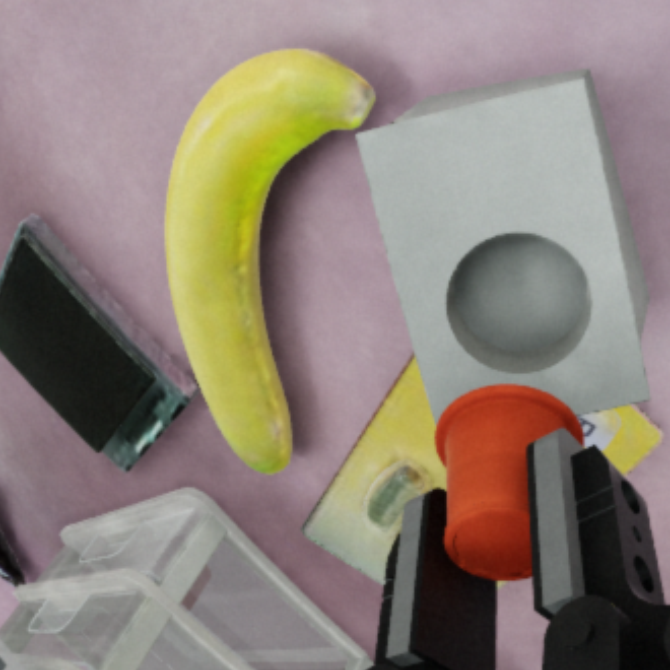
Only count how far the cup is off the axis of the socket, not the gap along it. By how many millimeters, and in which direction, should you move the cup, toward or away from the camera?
21.8 mm toward the camera
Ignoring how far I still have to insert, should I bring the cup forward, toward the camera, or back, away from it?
I should bring it forward.
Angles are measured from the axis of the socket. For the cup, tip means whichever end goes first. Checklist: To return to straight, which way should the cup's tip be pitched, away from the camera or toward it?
The tip should be pitched 18° away from the camera.
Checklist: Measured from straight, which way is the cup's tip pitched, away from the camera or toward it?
The tip is pitched 18° toward the camera.
